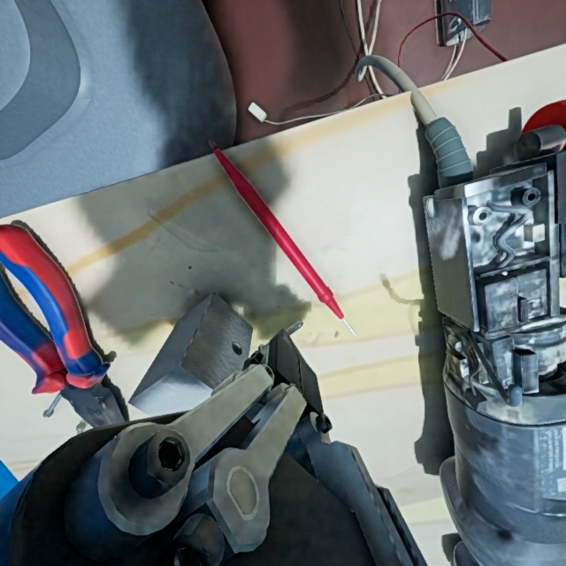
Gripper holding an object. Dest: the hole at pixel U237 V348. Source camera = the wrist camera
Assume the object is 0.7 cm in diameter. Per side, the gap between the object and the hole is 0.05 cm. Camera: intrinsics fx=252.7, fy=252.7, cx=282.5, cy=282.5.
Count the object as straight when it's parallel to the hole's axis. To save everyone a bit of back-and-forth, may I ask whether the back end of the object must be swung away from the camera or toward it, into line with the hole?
Away

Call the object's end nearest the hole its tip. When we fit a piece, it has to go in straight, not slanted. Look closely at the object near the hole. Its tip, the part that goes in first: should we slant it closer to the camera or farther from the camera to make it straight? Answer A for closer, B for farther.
A

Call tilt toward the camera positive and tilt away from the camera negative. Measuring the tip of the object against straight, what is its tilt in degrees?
-4°

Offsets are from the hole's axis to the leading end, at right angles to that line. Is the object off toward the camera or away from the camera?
away from the camera

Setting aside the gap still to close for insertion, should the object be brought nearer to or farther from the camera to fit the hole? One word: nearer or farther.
nearer

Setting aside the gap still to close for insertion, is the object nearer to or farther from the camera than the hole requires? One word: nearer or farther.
farther

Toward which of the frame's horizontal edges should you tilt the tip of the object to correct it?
Toward the top edge

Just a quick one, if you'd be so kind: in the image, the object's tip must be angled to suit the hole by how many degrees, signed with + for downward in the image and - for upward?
-2°

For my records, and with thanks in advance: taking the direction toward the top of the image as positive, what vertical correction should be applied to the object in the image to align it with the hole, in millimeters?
+9.0 mm
